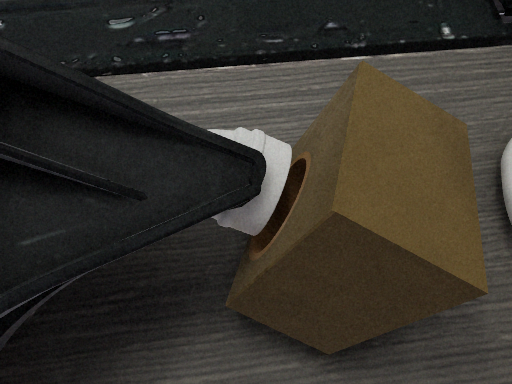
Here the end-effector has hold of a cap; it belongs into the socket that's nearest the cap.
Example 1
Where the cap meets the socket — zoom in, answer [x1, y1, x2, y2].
[210, 90, 390, 270]
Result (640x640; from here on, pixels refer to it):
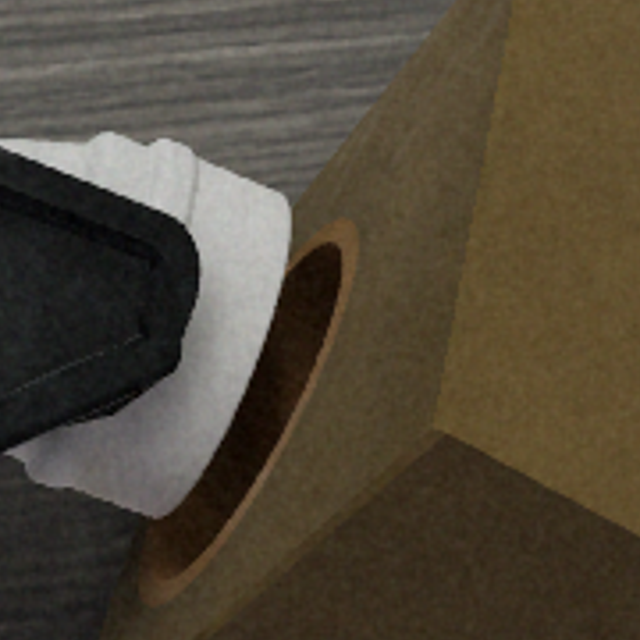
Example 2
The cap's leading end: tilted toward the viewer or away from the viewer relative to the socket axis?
Away
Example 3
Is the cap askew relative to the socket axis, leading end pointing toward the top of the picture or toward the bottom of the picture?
Up
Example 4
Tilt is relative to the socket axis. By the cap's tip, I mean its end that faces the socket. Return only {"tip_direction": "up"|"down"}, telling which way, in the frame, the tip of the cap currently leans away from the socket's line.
{"tip_direction": "up"}
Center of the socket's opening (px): (241, 409)
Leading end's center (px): (215, 355)
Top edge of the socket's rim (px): (330, 241)
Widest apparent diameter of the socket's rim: 381 px
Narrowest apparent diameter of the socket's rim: 84 px
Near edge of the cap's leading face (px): (254, 372)
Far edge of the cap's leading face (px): (185, 342)
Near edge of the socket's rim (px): (282, 433)
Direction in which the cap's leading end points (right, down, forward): [0.92, 0.36, 0.18]
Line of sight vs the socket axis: 77.4°
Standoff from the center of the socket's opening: 4.6 mm
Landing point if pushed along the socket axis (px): (256, 377)
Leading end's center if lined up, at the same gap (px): (200, 387)
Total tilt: 6.7°
